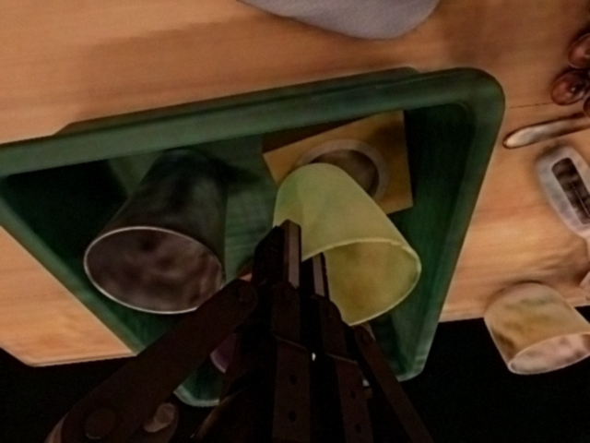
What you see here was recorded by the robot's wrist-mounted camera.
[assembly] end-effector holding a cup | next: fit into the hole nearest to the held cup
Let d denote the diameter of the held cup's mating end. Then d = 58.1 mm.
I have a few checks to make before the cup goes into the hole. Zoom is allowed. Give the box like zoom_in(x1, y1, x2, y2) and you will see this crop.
zoom_in(140, 100, 400, 360)
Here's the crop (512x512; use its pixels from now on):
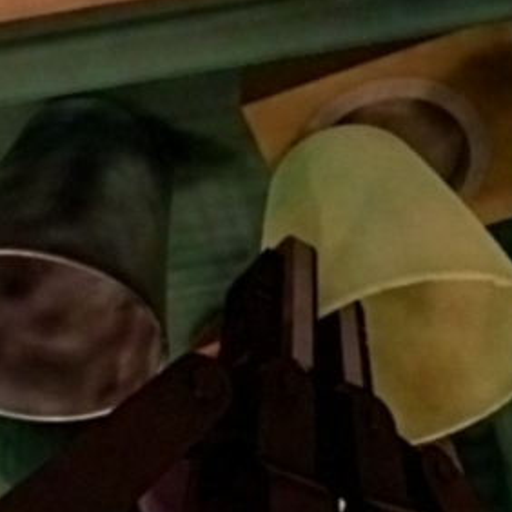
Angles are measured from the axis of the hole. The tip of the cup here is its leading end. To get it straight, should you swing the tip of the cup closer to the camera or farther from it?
farther
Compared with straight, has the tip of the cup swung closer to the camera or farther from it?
closer
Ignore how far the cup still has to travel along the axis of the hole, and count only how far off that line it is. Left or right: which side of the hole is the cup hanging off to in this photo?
left
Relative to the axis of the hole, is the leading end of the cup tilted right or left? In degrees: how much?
4° left
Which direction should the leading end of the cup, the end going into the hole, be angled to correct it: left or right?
right
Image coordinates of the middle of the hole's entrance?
[390, 170]
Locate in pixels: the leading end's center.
[342, 185]
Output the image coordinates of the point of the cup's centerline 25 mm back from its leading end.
[358, 231]
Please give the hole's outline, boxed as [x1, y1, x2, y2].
[310, 97, 470, 232]
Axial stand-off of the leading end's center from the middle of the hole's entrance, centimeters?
0.47 cm
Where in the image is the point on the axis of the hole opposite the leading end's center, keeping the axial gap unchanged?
[392, 177]
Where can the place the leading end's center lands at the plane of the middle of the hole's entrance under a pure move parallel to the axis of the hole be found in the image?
[341, 177]
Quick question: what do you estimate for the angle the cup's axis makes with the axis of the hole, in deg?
6
